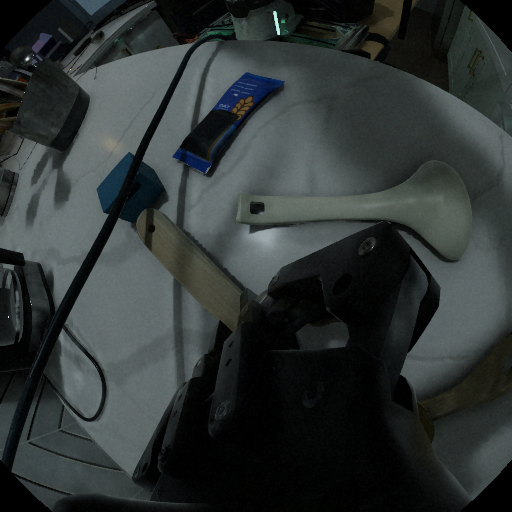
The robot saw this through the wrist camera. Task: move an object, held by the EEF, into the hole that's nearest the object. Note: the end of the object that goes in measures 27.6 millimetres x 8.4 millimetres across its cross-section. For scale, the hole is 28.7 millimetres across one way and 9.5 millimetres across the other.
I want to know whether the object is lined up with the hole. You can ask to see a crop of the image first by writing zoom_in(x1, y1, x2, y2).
zoom_in(80, 120, 280, 320)
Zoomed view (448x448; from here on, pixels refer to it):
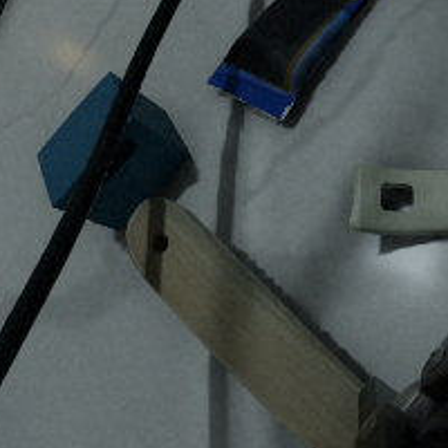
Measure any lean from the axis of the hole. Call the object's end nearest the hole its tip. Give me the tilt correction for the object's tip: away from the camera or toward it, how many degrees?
Toward the camera, 4°
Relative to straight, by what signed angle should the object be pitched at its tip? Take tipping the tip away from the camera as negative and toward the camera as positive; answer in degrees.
+4°
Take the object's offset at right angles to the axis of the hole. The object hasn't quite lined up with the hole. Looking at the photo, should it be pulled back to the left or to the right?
It should be pulled back to the left.
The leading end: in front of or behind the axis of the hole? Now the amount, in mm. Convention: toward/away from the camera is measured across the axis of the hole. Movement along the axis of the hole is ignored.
1 mm in front
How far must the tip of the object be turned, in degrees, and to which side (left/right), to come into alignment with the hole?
11 degrees, right
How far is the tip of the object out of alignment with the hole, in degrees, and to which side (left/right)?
11 degrees, left
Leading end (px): (140, 213)
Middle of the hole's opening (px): (109, 166)
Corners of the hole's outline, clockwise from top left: (125, 137), (140, 146), (95, 194), (79, 187)
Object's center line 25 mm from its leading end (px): (175, 253)
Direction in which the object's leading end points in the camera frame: [-0.73, -0.64, 0.24]
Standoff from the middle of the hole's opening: 30 mm
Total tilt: 12°
